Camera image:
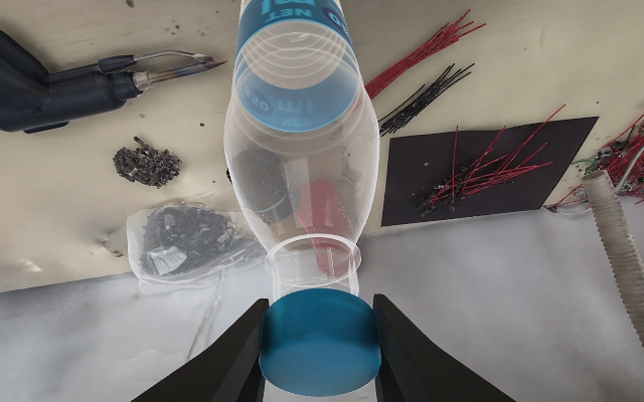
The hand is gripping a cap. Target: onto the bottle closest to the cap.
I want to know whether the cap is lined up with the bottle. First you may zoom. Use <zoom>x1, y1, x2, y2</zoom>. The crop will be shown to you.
<zoom>210, 202, 410, 402</zoom>
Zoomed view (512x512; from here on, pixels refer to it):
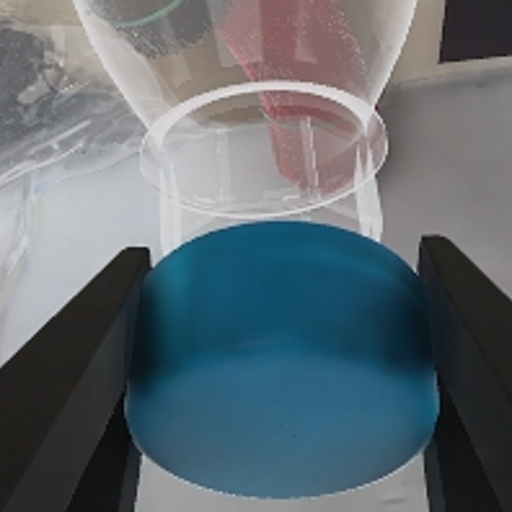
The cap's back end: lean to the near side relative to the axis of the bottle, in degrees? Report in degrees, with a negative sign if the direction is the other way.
13
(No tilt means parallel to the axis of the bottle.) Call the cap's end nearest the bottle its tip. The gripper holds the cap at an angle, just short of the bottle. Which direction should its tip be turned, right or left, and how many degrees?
Left, 4 degrees
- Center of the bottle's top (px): (273, 252)
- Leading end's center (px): (281, 310)
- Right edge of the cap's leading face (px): (426, 305)
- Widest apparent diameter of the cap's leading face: 289 px
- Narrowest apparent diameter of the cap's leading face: 169 px
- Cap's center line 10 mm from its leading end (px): (282, 393)
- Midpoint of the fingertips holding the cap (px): (283, 284)
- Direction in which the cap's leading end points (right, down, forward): [-0.01, -0.61, 0.79]
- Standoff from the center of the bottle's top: 6.8 mm
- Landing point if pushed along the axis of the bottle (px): (276, 254)
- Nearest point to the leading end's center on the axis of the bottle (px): (278, 308)
